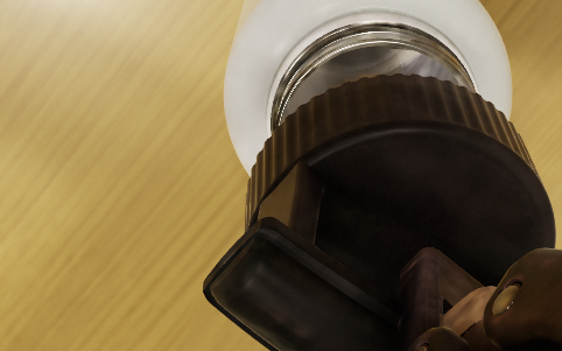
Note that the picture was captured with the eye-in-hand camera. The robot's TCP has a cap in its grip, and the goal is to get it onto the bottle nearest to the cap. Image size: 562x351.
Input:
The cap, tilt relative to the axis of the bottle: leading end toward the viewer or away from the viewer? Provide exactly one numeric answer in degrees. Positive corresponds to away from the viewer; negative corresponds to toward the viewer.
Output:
-10.5
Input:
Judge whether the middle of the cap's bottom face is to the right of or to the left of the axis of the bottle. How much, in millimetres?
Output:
0.2 mm left
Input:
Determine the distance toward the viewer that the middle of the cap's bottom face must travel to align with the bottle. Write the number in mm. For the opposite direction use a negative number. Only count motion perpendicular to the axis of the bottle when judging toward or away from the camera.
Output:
-0.1
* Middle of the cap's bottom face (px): (391, 203)
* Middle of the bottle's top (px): (380, 144)
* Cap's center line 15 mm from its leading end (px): (398, 240)
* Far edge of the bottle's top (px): (399, 238)
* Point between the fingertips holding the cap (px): (405, 334)
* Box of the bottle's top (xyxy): [273, 38, 485, 239]
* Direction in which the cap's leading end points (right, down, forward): [-0.11, -0.59, 0.80]
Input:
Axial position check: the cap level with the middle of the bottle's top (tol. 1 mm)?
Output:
No
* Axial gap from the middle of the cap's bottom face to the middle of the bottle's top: 41.0 mm
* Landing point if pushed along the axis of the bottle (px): (379, 143)
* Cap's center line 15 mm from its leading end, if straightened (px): (396, 230)
